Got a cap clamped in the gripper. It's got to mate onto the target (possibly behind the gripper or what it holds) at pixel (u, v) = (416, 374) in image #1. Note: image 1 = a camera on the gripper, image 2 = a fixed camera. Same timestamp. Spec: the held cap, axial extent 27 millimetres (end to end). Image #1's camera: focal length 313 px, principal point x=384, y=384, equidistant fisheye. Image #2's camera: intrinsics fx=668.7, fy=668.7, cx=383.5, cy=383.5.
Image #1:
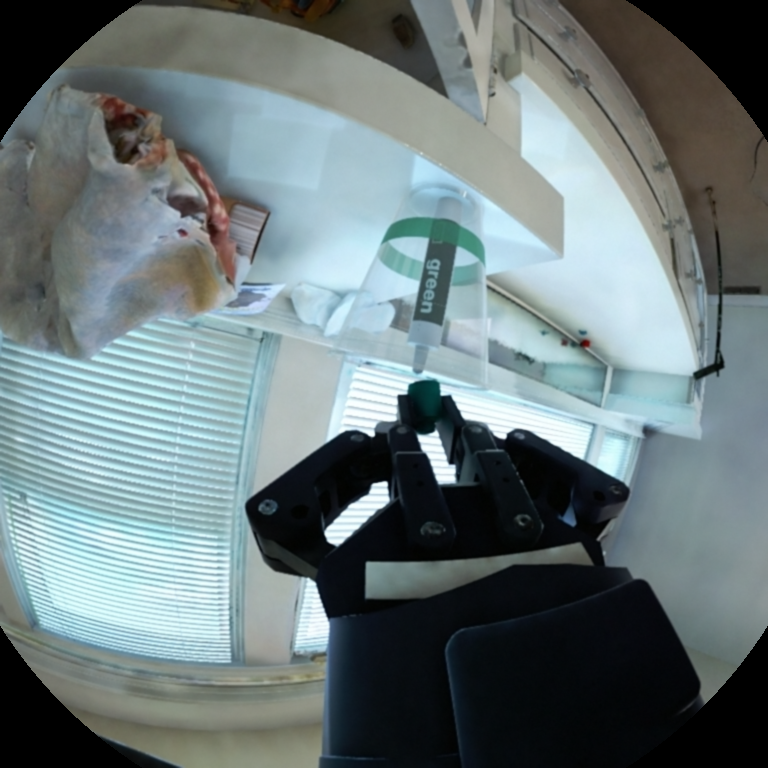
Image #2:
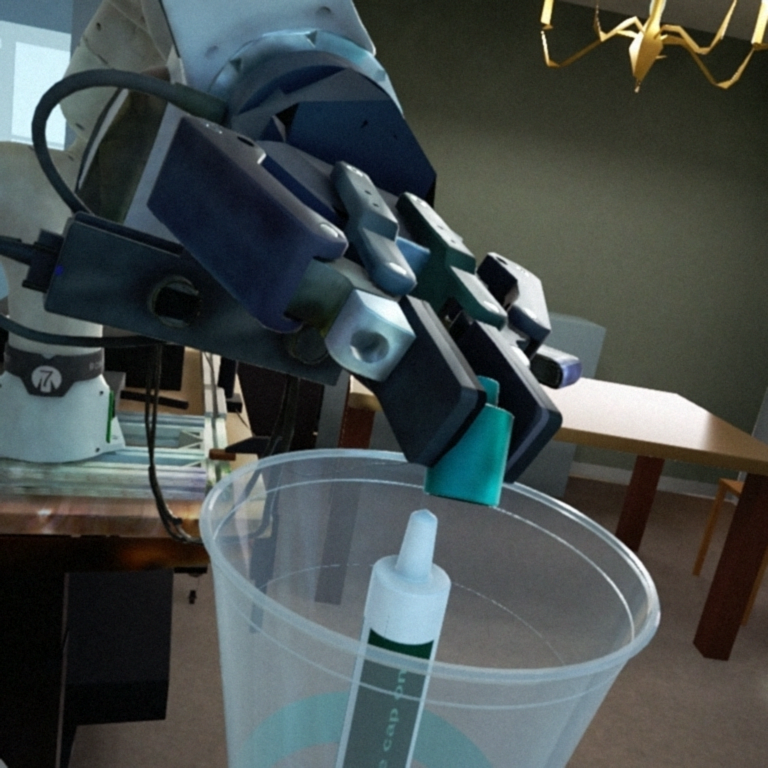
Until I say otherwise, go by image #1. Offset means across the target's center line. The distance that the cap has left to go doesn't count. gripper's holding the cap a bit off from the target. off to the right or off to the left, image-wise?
to the right
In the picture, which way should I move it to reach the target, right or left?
left
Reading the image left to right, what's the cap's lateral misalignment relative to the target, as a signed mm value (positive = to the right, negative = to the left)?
+5 mm
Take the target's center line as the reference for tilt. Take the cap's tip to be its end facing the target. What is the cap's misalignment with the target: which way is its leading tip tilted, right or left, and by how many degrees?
Left, 14 degrees
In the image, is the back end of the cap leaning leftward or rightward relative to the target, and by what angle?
Rightward, 14°
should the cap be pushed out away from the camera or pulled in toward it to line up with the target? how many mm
pulled in toward the camera, 5 mm
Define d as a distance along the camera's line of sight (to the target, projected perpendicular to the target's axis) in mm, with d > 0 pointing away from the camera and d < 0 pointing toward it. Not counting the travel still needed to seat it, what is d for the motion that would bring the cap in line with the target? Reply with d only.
-5
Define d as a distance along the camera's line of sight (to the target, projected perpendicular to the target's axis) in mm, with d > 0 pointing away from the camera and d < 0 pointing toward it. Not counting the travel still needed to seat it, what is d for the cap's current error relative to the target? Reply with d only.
5
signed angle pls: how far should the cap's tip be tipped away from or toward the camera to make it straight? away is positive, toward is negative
-19°
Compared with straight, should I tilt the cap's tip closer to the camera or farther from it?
Closer to the camera.
